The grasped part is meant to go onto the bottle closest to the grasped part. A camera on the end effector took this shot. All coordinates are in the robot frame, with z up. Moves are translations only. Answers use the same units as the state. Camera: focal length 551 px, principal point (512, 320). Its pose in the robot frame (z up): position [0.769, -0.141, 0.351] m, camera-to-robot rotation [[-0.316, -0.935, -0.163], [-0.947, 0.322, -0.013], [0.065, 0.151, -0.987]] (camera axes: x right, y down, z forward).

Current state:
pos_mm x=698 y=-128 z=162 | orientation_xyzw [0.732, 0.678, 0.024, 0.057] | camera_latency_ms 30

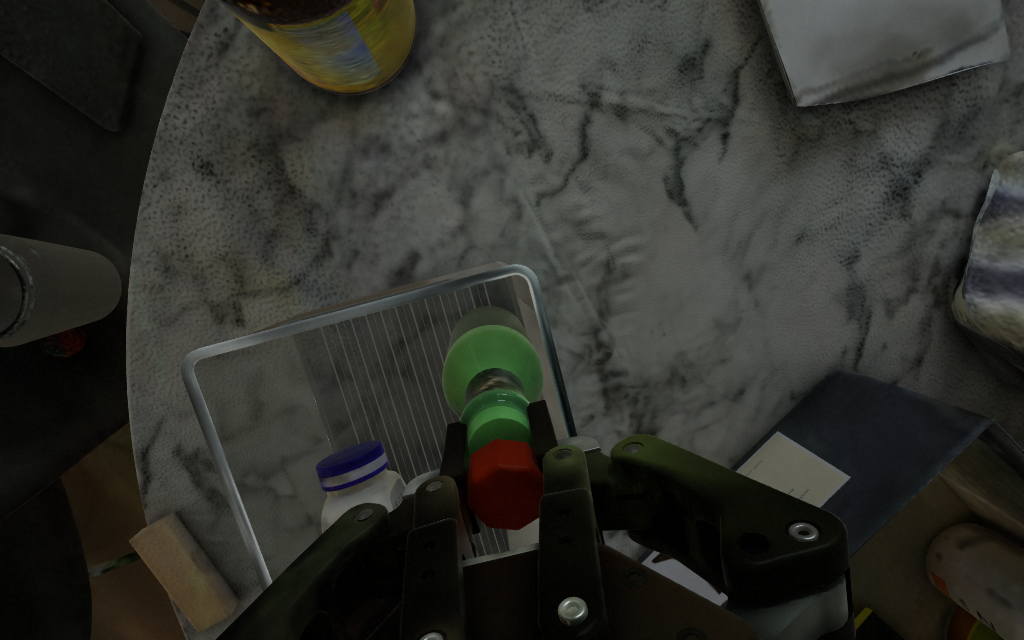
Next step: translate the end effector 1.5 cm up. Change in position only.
x=0 y=0 z=15
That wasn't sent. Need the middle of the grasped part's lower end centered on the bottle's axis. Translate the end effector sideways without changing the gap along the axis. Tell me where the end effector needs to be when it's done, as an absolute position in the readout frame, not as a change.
x=702 y=-129 z=162
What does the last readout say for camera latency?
30 ms
